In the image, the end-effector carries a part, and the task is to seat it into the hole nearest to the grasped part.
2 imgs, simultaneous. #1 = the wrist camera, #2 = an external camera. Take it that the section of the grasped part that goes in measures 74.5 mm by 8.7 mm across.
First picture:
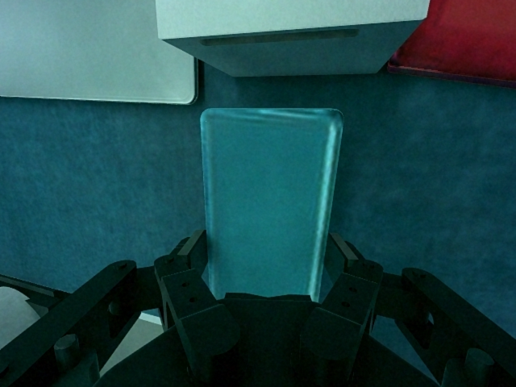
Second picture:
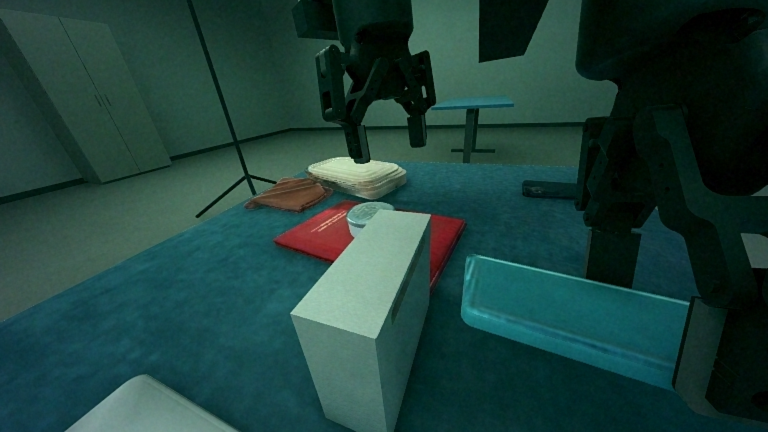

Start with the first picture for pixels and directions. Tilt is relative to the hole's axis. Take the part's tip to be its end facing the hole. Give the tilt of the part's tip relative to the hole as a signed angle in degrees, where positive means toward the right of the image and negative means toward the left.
-2°
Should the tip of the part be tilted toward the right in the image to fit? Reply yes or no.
yes
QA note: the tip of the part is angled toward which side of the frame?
Left
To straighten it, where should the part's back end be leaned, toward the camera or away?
It should be leaned toward the camera.
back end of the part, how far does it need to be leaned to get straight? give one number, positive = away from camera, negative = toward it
-4°
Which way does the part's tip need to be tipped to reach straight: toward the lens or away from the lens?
Away from the lens, by 4°.
